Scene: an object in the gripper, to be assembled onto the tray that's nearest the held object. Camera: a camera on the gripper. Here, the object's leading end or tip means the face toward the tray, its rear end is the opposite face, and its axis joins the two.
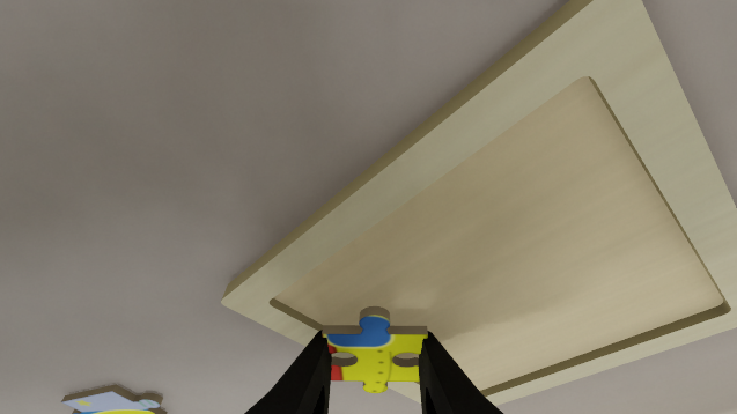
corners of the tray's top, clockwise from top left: (267, 294), (582, 63), (726, 303), (457, 399)
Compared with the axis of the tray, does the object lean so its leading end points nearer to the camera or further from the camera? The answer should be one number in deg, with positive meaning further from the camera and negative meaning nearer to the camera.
-1
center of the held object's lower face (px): (374, 351)
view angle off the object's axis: 62°
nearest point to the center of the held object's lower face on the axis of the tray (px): (498, 311)
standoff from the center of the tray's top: 4 mm
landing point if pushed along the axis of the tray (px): (375, 339)
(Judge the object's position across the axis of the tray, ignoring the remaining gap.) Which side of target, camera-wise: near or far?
Far.
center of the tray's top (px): (494, 299)
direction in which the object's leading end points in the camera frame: [0.02, -0.64, 0.76]
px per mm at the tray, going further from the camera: 2.2
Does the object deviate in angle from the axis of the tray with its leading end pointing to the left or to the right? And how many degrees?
0°
